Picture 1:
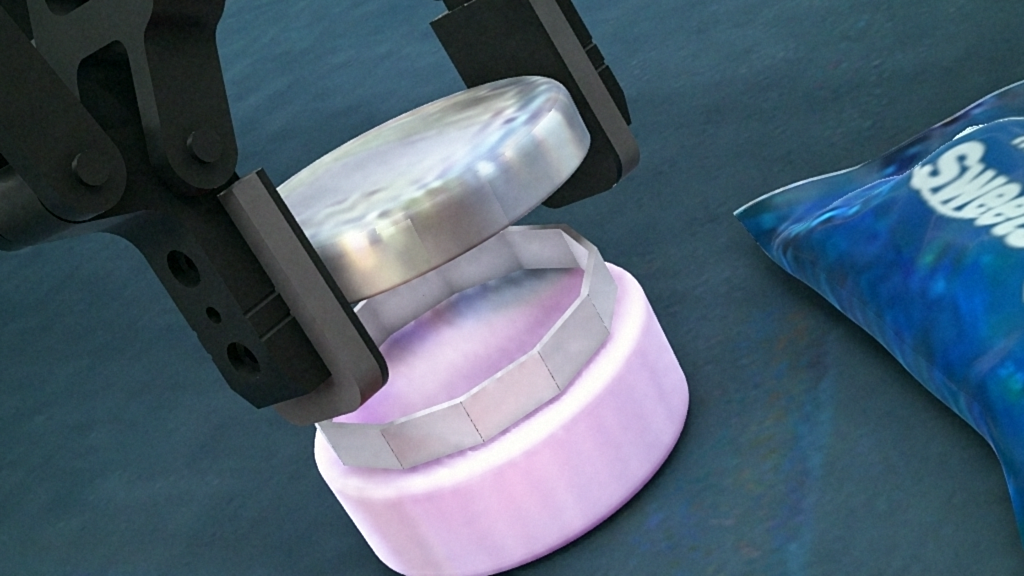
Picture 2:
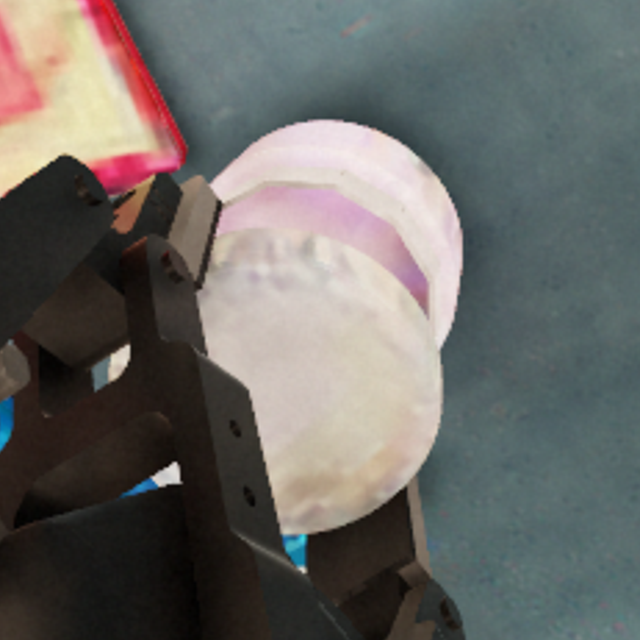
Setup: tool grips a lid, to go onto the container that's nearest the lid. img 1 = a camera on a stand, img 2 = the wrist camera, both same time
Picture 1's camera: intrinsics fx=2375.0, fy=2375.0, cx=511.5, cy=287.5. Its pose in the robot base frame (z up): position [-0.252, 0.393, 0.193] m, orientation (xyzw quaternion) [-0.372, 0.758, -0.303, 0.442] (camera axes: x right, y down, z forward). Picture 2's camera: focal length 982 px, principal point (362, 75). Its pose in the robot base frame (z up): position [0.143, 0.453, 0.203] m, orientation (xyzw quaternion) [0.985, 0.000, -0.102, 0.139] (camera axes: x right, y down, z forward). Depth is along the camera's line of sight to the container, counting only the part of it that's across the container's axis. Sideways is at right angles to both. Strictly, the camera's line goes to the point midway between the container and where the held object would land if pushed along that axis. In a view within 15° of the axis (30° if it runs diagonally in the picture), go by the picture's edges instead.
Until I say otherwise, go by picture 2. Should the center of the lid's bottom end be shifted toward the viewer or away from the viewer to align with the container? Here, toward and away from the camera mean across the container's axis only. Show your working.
Picture 2: leading end at (279, 370), container at (306, 303)
Picture 1: leading end at (418, 221), container at (446, 322)
Let g be the gap along the axis, d the offset away from picture 2's camera, and s the offset to the right in picture 2
s ≈ 1.1 mm
In picture 2 it looks 13.1 mm out along the axis: 0.54 g + 0.84 d = 13.1
In picture 1 it looks 16.0 mm out along the axis: 0.91 g - 0.15 d + 0.4 s = 16.0
Solving: g = 17.8 mm, d = 4.2 mm
So: Toward
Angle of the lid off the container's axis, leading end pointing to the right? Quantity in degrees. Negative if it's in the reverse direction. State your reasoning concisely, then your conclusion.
Leading end at (279, 370)
10 mm back along its center line: (271, 405)
If it were straight, that would be at (263, 401)
The difference has a component of 8.4 px to the right
At about 5.65 px/mm, that's 8.4 / 5.65 = 1.5 mm
Its back end leans asin(1.5 / 10) = 9° that way, so its leading end points to the left
So: -9
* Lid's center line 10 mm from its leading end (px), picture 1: (390, 166)
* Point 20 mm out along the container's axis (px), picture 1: (389, 223)
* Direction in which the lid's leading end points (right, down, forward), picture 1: [0.44, 0.85, 0.29]
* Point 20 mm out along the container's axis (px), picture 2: (279, 357)
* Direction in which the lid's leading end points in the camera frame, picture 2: [0.06, -0.33, 0.94]
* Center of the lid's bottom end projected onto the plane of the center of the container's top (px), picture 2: (303, 321)
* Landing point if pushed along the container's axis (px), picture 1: (470, 310)
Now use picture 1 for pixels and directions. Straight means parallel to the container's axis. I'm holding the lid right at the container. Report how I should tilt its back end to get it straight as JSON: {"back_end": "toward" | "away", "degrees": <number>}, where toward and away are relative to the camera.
{"back_end": "toward", "degrees": 8}
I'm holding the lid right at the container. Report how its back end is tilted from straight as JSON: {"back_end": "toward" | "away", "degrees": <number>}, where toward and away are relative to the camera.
{"back_end": "away", "degrees": 8}
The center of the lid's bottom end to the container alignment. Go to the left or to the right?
Left
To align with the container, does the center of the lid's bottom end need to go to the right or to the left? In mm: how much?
4.2 mm left
